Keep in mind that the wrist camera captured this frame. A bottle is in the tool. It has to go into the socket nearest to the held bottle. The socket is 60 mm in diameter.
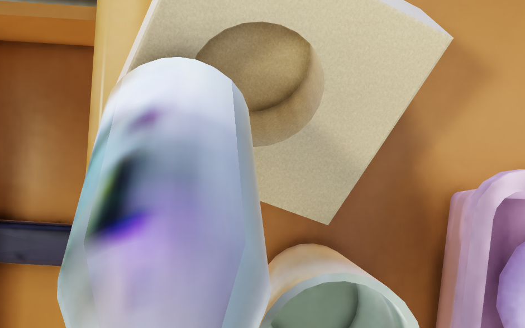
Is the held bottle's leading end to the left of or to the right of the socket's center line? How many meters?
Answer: left, 0.0337 m

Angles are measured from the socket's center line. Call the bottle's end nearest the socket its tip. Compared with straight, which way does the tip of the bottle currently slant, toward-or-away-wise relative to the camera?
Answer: Toward the camera

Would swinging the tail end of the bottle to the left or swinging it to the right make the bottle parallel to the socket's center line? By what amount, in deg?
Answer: right, 1 deg

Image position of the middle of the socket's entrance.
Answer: x=256, y=87

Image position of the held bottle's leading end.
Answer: x=178, y=113

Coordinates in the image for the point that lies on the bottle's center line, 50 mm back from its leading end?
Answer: x=172, y=194

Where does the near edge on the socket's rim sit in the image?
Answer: x=253, y=21

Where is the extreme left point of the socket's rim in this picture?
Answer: x=187, y=93

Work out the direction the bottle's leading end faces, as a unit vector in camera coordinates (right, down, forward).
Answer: [-0.09, -0.54, 0.84]

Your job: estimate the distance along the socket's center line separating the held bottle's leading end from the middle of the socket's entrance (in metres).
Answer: 0.0200 m

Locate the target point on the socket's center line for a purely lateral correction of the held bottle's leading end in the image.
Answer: x=261, y=108

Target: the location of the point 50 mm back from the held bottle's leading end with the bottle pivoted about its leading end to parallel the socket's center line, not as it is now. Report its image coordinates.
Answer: x=173, y=183

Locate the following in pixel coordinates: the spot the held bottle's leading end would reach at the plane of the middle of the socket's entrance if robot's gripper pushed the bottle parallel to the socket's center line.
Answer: x=179, y=91
